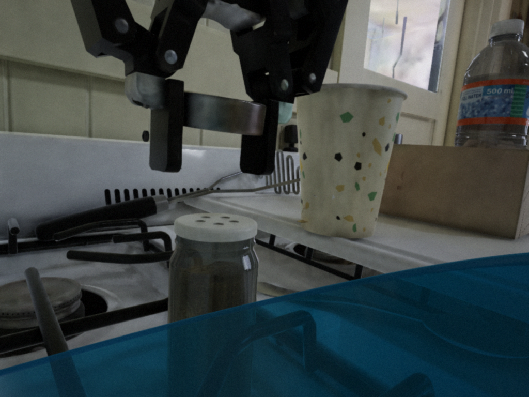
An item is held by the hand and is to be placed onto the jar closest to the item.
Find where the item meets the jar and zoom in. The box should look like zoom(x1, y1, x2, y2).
zoom(100, 30, 330, 260)
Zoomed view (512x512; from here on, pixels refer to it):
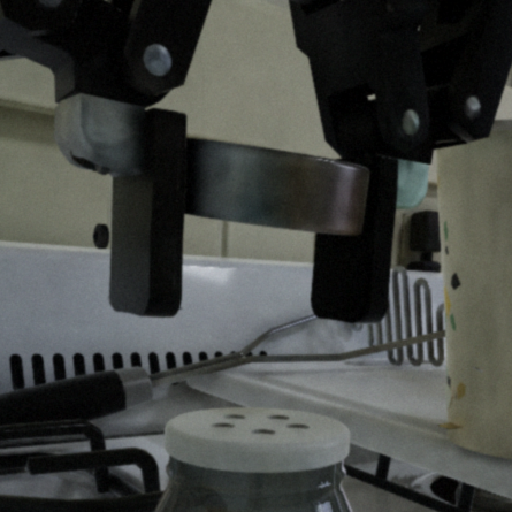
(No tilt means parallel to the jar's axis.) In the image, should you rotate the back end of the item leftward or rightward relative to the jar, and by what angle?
Leftward, 4°
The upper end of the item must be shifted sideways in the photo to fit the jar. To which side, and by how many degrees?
Left, 4°
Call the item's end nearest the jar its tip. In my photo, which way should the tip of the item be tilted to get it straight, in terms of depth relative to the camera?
Toward the camera
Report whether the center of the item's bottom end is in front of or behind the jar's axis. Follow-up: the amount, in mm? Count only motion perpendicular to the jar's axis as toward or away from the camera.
behind, 4.1 mm
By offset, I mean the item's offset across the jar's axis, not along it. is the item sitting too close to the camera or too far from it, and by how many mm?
too far from the camera, 4.1 mm
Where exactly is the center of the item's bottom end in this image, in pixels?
(259, 220)
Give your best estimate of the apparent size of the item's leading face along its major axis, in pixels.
210 px
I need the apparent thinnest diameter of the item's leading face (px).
9 px
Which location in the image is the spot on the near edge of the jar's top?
(258, 444)
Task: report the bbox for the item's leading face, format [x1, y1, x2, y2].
[153, 206, 361, 236]
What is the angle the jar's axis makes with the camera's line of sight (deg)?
78°
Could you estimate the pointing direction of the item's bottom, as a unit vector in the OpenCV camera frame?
[-0.14, 0.97, 0.22]
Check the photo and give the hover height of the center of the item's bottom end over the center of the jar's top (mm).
42.9 mm
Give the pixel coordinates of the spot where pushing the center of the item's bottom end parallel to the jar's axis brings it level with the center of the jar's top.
(250, 419)
